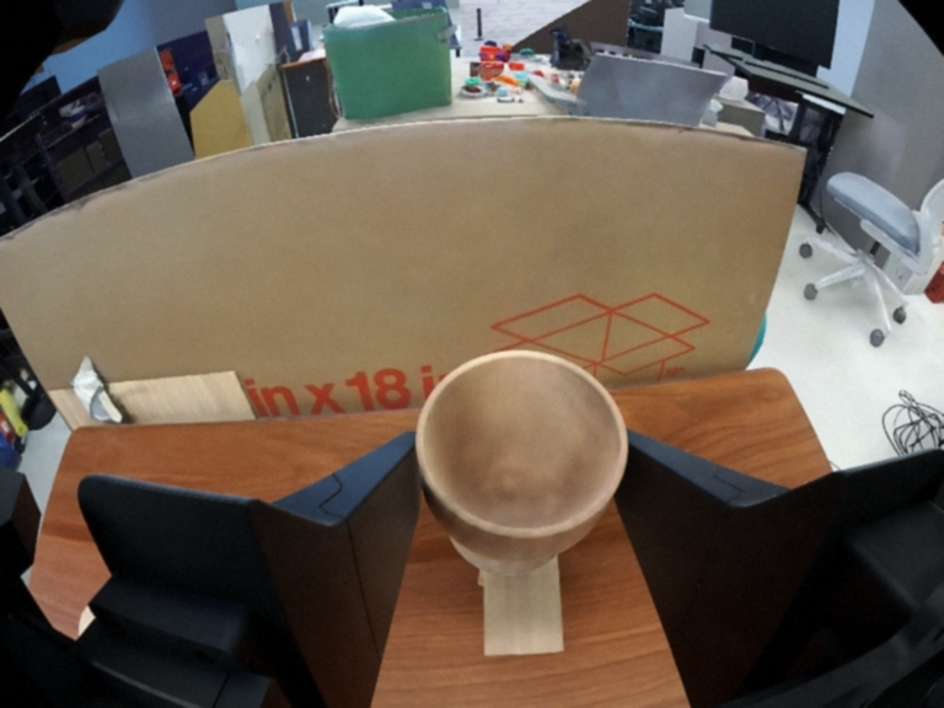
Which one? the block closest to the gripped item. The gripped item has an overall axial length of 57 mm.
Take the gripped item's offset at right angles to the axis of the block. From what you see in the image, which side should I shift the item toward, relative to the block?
The right
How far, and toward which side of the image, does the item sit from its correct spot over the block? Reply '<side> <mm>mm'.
left 6.1mm
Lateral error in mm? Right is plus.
-6.1 mm
